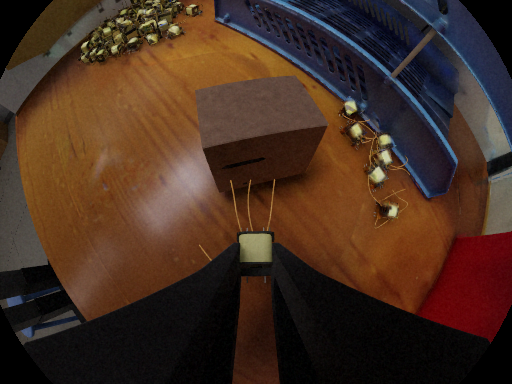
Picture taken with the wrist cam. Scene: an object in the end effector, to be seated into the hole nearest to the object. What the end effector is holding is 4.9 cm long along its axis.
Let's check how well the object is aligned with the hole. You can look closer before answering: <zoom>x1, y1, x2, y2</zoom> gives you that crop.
<zoom>160, 110, 380, 330</zoom>
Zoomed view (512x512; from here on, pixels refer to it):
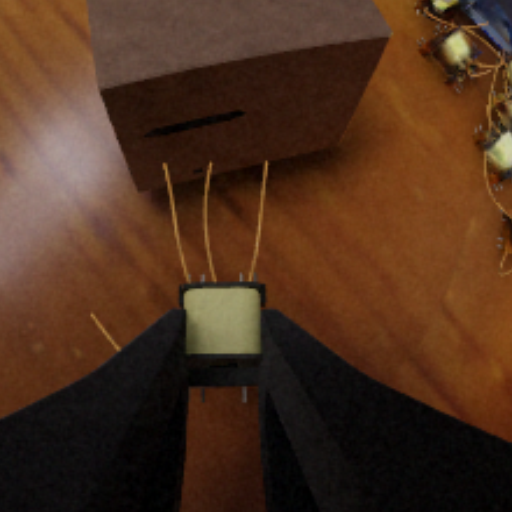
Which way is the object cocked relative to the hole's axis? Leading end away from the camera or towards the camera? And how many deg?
10° away
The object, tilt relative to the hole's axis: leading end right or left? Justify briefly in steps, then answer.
Leading end at (215, 162)
30 mm back along its center line: (216, 297)
If it were straight, that would be at (255, 297)
The difference has a component of 36.7 px left
At about 5.31 px/mm, that's 36.7 / 5.31 = 6.9 mm
Its rear end leans asin(6.9 / 30) = 13° that way, so its leading end points right
So: Right
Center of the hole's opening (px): (195, 123)
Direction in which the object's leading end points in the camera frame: [-0.01, -0.85, 0.52]
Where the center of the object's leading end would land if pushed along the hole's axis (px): (203, 121)
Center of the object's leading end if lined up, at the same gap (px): (206, 164)
